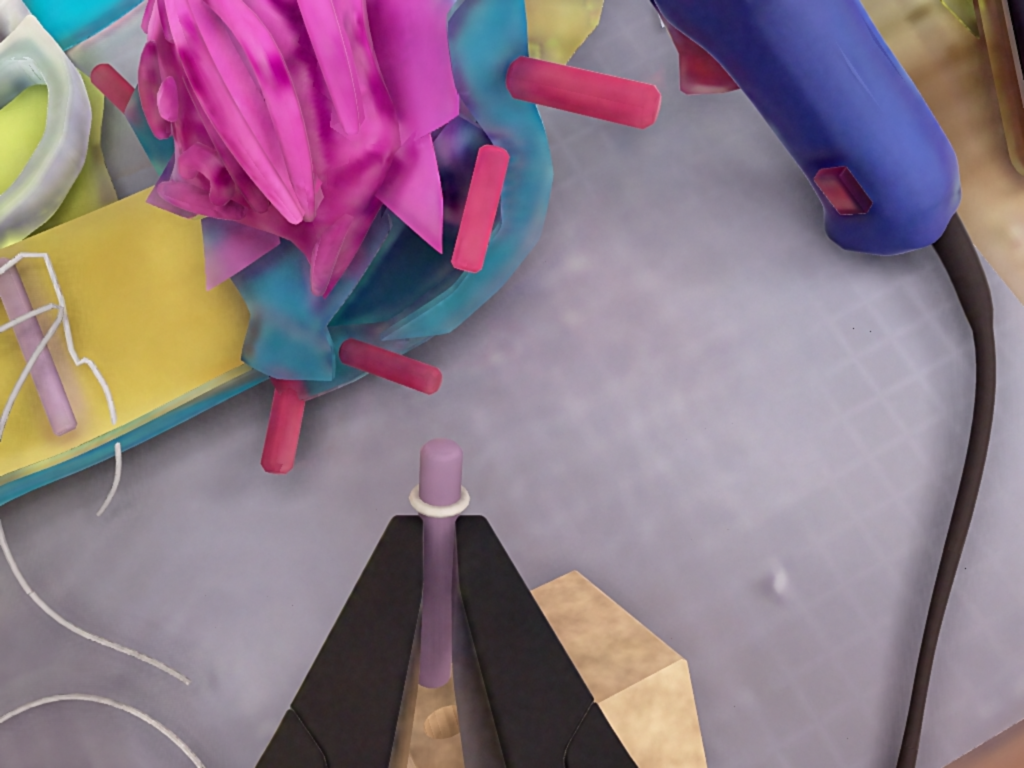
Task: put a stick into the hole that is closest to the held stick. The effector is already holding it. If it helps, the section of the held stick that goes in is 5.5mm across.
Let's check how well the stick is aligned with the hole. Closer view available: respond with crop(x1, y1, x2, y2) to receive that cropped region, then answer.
crop(290, 498, 560, 768)
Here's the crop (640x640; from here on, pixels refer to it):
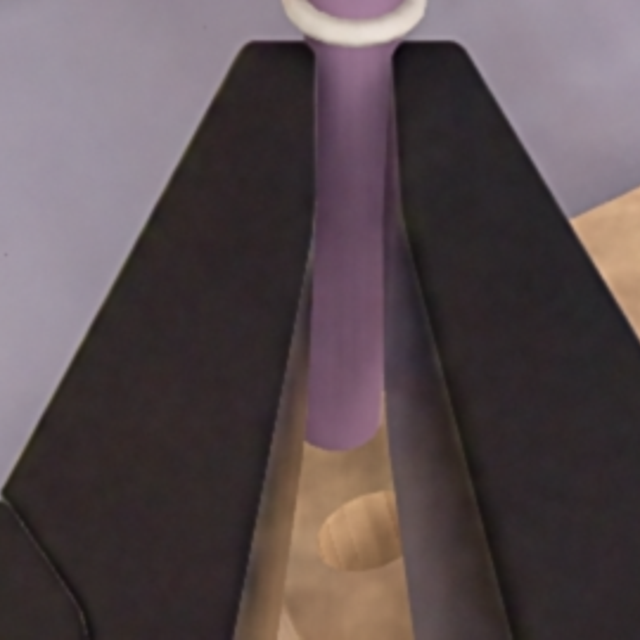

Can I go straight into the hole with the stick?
No. Tilt the stick's rear end 14° to the left and 12° away from the viewer, pivoting on its leading end. Then push it straight in.

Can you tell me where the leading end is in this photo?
[336, 427]

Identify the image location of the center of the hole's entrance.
[371, 530]

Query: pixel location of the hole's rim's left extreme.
[316, 551]

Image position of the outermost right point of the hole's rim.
[425, 510]

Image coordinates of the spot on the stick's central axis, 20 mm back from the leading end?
[347, 171]

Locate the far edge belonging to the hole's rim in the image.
[360, 496]

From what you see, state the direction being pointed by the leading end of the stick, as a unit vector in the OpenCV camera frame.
[-0.07, 0.89, 0.44]

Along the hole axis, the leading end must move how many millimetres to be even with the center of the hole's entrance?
8.4 mm

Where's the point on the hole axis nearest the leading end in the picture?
[338, 424]

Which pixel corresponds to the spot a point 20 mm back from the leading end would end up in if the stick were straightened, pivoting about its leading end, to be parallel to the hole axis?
[252, 153]

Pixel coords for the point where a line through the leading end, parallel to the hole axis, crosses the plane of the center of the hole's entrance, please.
[369, 533]
